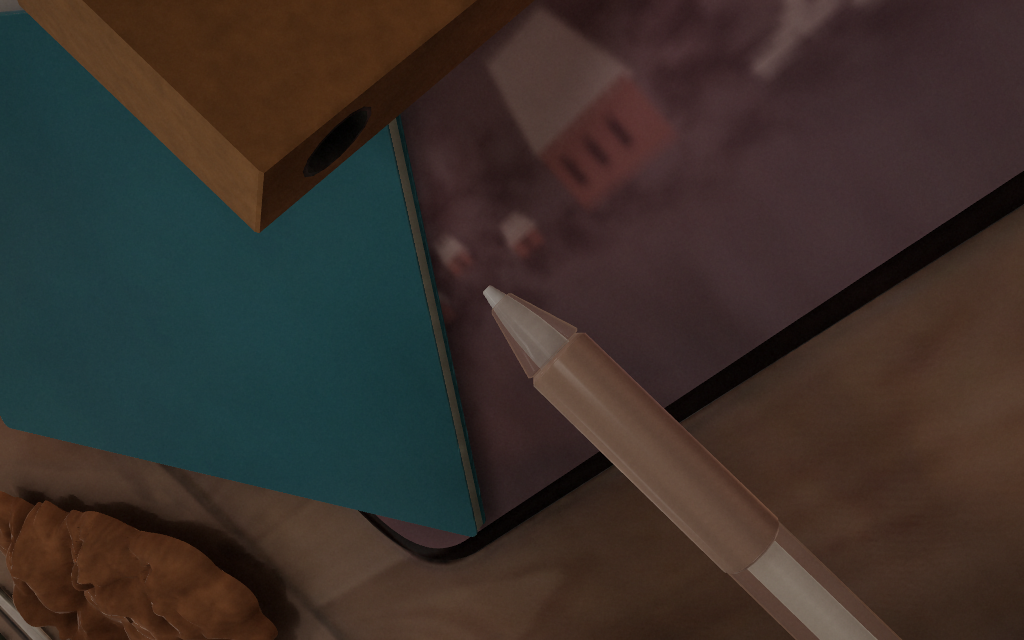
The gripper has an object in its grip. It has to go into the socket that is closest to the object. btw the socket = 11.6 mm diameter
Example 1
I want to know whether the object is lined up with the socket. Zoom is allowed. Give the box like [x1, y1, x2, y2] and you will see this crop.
[230, 0, 700, 470]
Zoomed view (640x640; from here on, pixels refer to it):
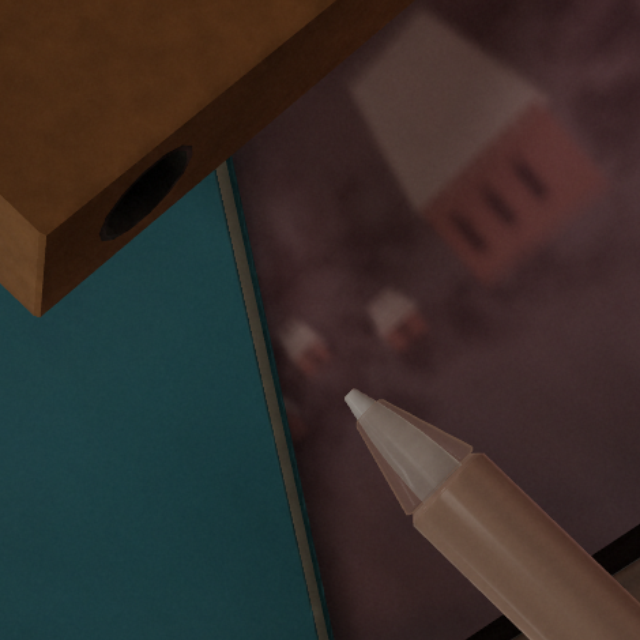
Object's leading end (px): (349, 393)
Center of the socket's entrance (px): (146, 193)
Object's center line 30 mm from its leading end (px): (560, 597)
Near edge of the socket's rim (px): (135, 182)
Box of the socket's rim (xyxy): [104, 150, 187, 235]
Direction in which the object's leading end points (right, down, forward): [-0.72, -0.69, 0.08]
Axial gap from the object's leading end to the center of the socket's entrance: 28.5 mm
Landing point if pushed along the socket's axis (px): (150, 200)
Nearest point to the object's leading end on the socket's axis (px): (350, 391)

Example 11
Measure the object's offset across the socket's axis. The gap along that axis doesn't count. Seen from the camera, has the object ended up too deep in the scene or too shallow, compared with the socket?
Too deep

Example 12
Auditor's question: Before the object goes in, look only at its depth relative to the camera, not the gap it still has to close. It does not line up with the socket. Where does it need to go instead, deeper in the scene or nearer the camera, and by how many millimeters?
Nearer the camera, 2.9 mm

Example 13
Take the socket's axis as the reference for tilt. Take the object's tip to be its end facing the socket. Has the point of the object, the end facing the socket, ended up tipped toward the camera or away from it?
Away from it

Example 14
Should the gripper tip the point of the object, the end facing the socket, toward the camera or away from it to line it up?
Toward the camera
